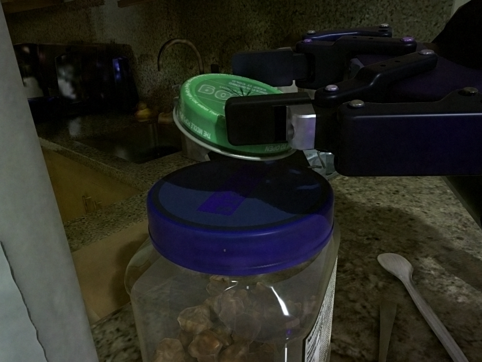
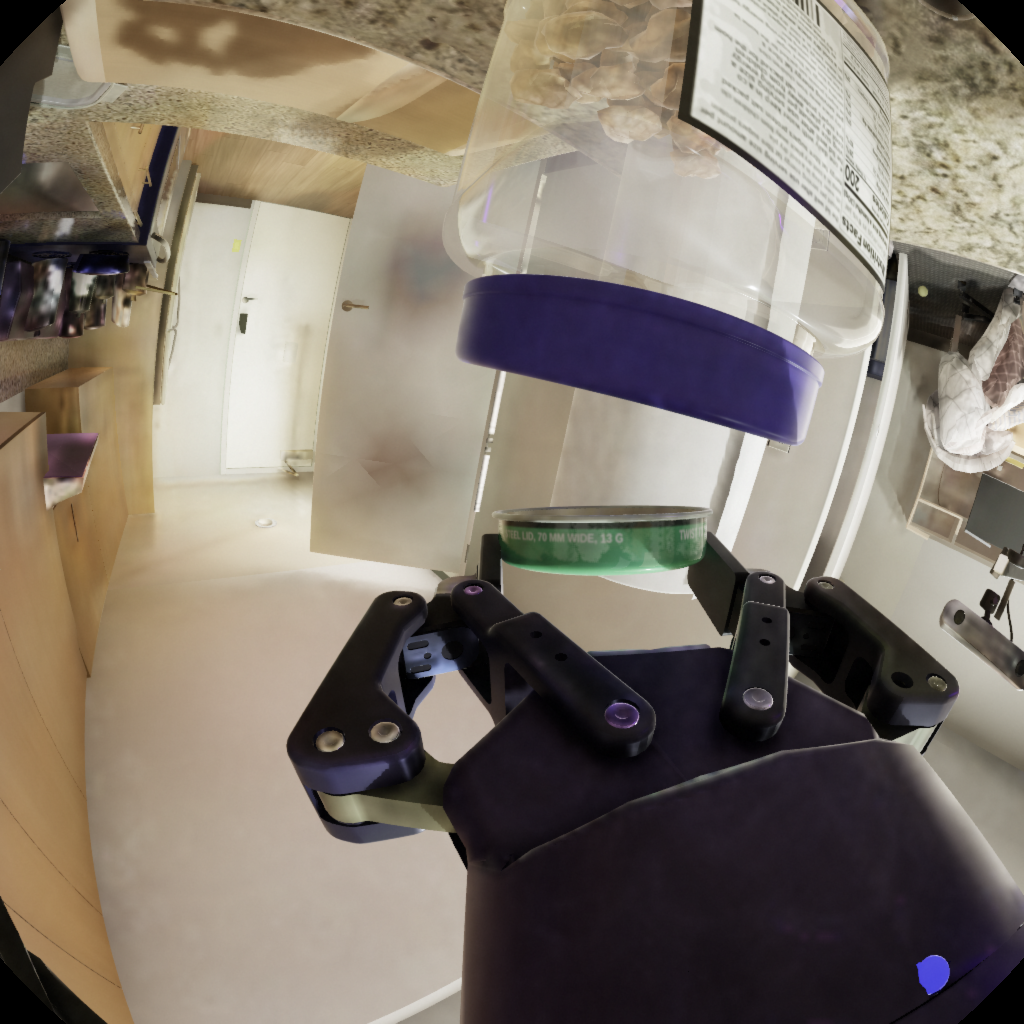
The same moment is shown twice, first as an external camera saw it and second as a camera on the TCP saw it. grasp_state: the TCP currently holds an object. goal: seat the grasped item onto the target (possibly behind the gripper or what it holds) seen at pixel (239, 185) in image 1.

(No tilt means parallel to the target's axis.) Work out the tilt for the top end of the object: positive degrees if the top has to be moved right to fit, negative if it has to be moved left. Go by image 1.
-15°
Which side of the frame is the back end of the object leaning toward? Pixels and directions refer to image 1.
Right
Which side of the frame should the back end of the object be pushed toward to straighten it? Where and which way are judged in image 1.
Left
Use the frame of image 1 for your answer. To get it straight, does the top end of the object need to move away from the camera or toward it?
Away
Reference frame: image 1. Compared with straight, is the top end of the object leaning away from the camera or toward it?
Toward
